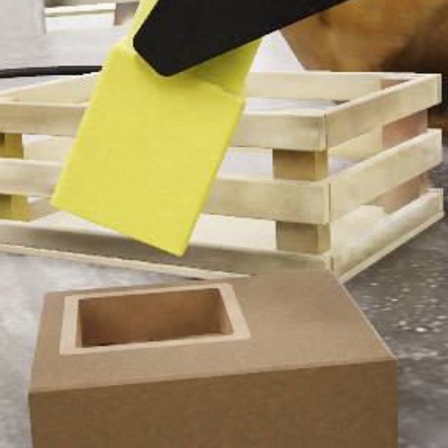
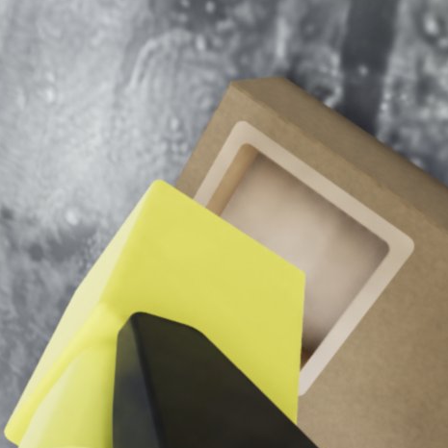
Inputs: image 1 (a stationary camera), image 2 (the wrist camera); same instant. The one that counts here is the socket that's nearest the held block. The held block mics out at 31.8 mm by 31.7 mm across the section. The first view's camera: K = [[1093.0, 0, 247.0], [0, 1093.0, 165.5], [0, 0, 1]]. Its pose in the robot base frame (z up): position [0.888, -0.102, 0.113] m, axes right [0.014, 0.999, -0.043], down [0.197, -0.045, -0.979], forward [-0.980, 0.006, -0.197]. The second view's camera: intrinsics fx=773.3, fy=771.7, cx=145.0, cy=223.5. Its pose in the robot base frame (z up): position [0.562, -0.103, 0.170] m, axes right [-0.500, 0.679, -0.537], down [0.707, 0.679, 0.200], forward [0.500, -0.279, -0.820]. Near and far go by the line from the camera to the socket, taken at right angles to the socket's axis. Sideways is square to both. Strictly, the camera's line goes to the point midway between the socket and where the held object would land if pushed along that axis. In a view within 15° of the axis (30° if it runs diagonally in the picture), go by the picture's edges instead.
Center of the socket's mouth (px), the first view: (152, 315)
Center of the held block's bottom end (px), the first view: (123, 213)
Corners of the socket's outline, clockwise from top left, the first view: (78, 298), (218, 287), (235, 334), (74, 348)
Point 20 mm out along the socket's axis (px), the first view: (147, 236)
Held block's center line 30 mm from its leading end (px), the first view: (170, 96)
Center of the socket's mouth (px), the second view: (270, 260)
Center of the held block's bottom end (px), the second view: (185, 285)
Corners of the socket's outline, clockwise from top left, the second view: (244, 139), (393, 246), (295, 378), (167, 272)
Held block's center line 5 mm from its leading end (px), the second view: (180, 300)
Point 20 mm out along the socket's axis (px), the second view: (227, 286)
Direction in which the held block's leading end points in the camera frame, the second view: [0.21, -0.48, 0.85]
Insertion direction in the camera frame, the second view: [0.54, -0.20, 0.82]
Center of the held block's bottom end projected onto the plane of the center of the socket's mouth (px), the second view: (246, 252)
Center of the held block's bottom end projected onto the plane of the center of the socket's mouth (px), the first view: (131, 320)

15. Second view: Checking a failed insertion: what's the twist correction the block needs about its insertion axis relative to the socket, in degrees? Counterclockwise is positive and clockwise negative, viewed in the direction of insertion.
7°

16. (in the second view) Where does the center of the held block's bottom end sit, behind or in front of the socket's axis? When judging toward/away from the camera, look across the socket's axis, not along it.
Behind

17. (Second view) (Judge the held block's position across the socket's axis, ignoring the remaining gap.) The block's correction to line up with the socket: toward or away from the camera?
Toward

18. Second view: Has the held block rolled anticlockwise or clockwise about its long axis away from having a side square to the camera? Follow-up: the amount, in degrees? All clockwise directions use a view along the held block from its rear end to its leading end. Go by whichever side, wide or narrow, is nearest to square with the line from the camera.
Clockwise, 19°

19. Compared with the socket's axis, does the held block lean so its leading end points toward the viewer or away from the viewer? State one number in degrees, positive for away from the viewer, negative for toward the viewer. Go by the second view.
7

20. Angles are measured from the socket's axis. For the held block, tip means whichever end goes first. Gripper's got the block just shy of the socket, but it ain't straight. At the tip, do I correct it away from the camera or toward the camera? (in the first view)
Toward

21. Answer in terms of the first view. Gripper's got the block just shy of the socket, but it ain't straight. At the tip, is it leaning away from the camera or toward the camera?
Away
